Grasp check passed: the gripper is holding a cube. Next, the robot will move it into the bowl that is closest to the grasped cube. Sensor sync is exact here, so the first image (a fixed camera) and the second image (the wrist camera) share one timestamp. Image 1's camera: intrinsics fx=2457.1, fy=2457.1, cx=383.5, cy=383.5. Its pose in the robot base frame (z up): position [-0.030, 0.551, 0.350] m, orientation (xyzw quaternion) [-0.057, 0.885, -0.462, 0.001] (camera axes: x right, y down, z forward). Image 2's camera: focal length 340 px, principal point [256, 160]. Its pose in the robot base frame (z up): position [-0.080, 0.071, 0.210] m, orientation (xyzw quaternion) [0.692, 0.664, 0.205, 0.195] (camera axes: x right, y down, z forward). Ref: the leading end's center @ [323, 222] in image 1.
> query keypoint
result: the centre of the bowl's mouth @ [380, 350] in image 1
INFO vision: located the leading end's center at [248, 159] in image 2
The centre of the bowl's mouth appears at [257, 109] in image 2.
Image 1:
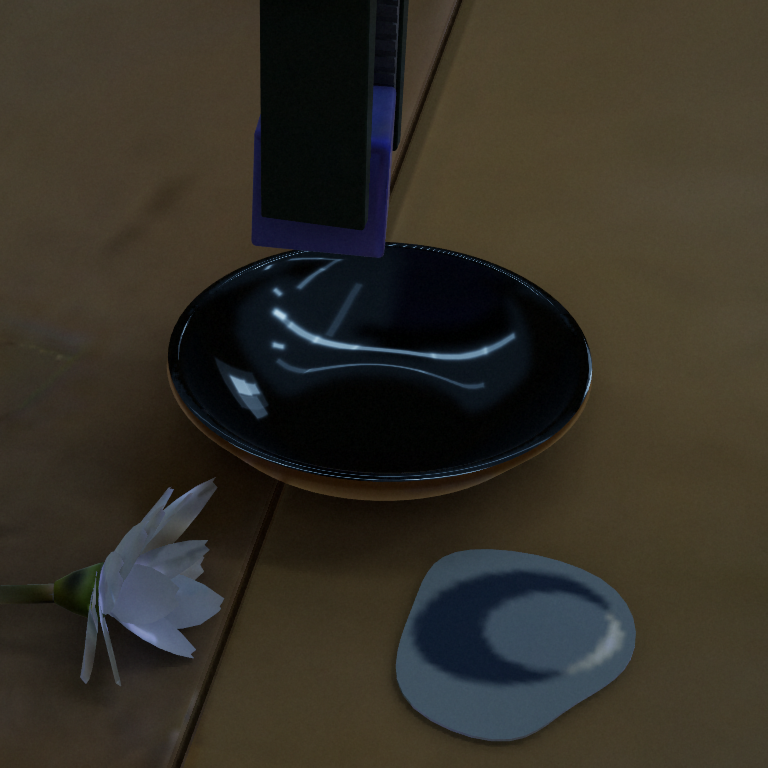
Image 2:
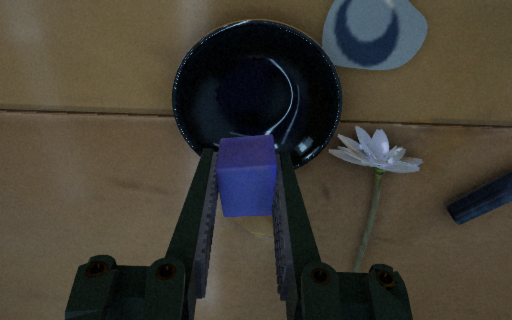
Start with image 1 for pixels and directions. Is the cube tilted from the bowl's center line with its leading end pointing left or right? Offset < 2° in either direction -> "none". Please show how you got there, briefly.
Leading end at [323, 222]
10 mm back along its center line: [325, 185]
If it were straight, that would be at [325, 185]
The difference has a component of 0.1 px right
At about 4.37 px/mm, that's 0.1 / 4.37 = 0.0 mm
Its rear end leans asin(0.0 / 10) = 0° that way
=> none

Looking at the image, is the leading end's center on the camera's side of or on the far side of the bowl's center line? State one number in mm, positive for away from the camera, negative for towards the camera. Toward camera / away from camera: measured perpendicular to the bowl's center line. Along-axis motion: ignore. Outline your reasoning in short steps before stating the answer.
Image 1: leading end at [323, 222], bowl at [380, 350]
Image 2: leading end at [248, 159], bowl at [257, 109]
Let g be the gap along the axis, d the offset away from image 1's camera, and s the offset to the right in image 1
s ≈ -14.8 mm
In image 1 it looks 28.7 mm out along the axis: 0.83 g + 0.56 d + 0.01 s = 28.7
In image 2 it looks -7.2 mm across the axis (right is positive): -1.0 d - 0.05 s = -7.2
Solving: g = 29.4 mm, d = 7.9 mm
=> +7.9
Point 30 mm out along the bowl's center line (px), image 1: [387, 242]
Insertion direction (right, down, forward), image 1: [-0.05, 0.82, 0.57]
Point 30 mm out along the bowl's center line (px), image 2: [259, 134]
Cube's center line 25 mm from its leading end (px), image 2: [247, 187]
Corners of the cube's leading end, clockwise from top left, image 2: [220, 135], [273, 133], [273, 180], [225, 182]
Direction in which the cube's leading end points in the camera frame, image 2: [-0.01, -0.54, 0.84]
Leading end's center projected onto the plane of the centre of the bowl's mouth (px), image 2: [247, 133]
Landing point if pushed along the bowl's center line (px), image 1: [319, 328]
